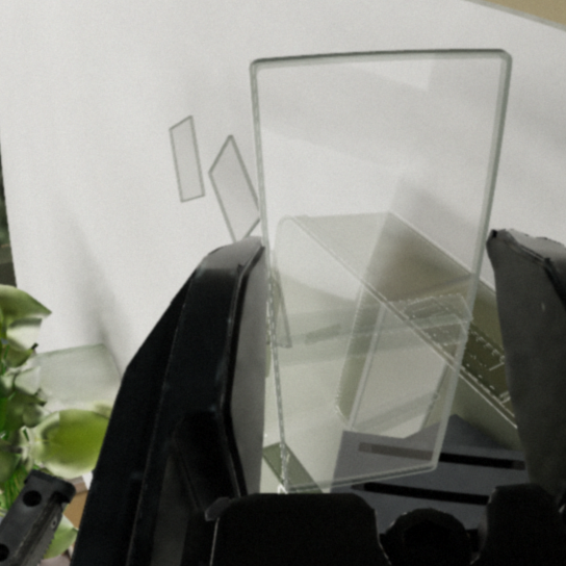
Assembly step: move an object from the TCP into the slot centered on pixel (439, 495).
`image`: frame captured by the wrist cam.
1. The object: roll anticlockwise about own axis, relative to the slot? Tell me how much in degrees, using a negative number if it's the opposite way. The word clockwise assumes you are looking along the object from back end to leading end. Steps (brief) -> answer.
Across its leading end, its midline runs from (284, 490) to (434, 467)
Matched to the slot, that would run from (286, 468) to (437, 489)
So it's rolled about 20° anticlockwise
Answer: 20
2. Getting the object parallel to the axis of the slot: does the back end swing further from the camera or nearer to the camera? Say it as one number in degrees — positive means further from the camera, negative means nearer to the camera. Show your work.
Leading end at (361, 480)
50 mm back along its center line: (372, 346)
If it were straight, that would be at (372, 350)
The difference has a component of 4.5 px further from the camera
At about 3.69 px/mm, that's 4.5 / 3.69 = 1.2 mm
Its back end leans asin(1.2 / 50) = 1° that way, so its leading end points nearer to the camera
Answer: -1
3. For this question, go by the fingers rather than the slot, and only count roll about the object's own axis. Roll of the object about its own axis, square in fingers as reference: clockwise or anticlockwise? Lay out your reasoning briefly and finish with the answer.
Across its leading end, its midline runs from (284, 490) to (434, 467)
Square in the fingers, that would run from (284, 479) to (437, 478)
So it's rolled about 10° anticlockwise
Answer: Anticlockwise
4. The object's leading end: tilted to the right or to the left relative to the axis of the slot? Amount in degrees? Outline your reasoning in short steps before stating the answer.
Leading end at (361, 480)
50 mm back along its center line: (372, 346)
If it were straight, that would be at (372, 350)
The difference has a component of 1.6 px to the left
At about 5.0 px/mm, that's 1.6 / 5.0 = 0.3 mm
Its back end leans asin(0.3 / 50) = 0° that way
Answer: 0°
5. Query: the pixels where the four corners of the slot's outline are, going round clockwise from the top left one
(365, 481), (513, 498), (513, 507), (363, 490)
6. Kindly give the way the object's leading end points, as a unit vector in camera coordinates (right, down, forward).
[0.04, 0.79, 0.61]
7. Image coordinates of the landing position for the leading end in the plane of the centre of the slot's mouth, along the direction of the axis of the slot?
(360, 489)
